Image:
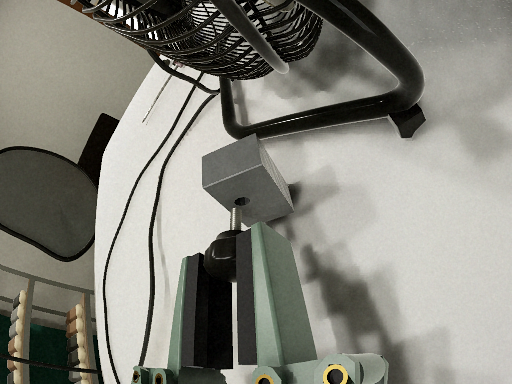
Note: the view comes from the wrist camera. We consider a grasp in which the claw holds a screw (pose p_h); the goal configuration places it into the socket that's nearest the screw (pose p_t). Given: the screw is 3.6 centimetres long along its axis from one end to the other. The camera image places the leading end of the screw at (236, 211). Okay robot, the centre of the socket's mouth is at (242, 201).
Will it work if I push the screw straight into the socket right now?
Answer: No. Tilt the screw's back end 6° right and 8° to the far side, pivoting on its leading end. Move the screw 4 mm right and 6 mm to the near side. Then slide it straight in.
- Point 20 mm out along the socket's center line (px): (247, 238)
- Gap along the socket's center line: 2 mm
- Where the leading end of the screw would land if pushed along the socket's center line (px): (235, 208)
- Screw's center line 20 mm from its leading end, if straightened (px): (240, 248)
